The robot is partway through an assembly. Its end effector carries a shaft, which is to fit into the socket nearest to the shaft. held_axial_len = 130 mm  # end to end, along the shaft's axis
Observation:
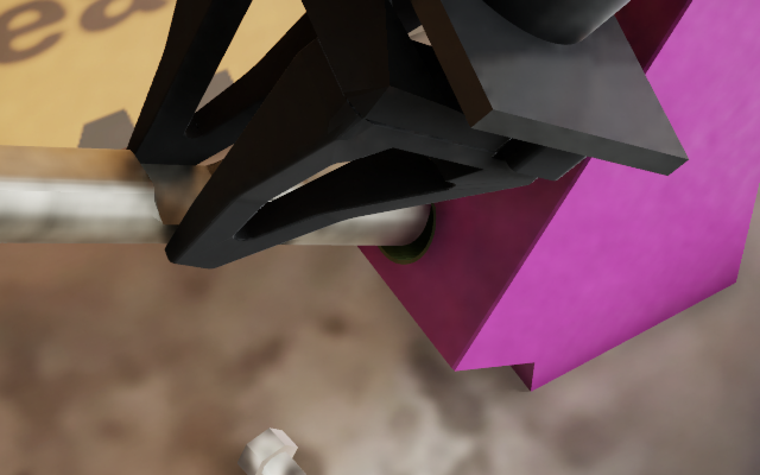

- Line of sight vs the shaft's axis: 48°

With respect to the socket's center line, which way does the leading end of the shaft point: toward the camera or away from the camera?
Toward

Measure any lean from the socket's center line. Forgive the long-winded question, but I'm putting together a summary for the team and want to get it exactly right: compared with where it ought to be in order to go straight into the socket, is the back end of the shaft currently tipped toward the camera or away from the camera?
Away
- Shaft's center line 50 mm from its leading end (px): [237, 199]
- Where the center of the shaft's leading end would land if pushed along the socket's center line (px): [410, 202]
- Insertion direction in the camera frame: [0.73, -0.04, 0.69]
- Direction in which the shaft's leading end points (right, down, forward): [0.75, 0.01, 0.66]
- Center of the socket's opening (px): [402, 216]
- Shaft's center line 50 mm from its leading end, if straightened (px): [242, 209]
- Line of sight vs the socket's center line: 46°

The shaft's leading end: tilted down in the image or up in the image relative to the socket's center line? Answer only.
Down

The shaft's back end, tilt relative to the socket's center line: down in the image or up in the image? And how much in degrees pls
Up, 3°

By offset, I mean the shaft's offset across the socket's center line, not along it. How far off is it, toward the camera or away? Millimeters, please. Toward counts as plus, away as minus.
+3.0 mm
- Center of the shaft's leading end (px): [406, 202]
